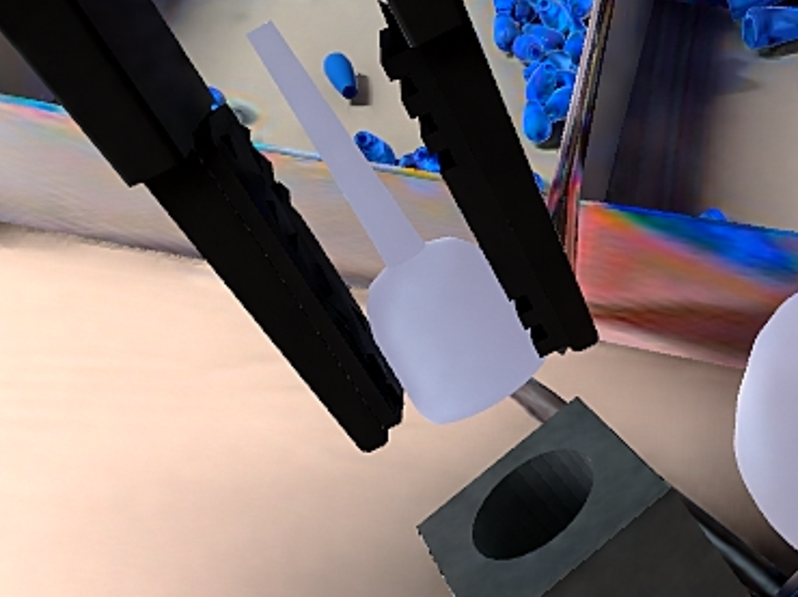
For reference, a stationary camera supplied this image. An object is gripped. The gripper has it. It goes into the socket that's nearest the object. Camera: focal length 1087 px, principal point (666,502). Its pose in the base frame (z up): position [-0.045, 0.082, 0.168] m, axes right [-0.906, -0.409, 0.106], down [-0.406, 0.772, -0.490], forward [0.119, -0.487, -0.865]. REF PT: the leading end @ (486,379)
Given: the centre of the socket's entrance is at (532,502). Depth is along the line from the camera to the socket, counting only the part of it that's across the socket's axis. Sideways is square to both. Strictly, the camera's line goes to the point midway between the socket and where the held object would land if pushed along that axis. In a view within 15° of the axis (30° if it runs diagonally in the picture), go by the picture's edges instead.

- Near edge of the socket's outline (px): (558,535)
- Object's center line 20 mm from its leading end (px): (395,238)
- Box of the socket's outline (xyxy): [472, 449, 593, 559]
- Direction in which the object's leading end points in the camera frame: [0.44, 0.75, 0.50]
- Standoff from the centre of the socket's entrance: 17.5 mm
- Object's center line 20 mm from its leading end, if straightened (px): (384,254)
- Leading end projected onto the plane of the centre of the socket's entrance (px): (562,472)
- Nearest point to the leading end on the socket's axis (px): (453,411)
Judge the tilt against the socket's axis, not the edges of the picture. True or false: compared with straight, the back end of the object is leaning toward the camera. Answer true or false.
false
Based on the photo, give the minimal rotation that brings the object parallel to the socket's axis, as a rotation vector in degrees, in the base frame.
[-7, -3, 6]
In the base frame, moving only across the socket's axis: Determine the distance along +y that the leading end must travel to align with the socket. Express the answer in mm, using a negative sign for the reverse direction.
5.3
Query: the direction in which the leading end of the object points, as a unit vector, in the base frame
[-0.64, 0.16, -0.75]
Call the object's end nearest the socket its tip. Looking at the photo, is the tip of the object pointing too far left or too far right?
It's pointing too far left.
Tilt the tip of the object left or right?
Right
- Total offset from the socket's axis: 5.7 mm
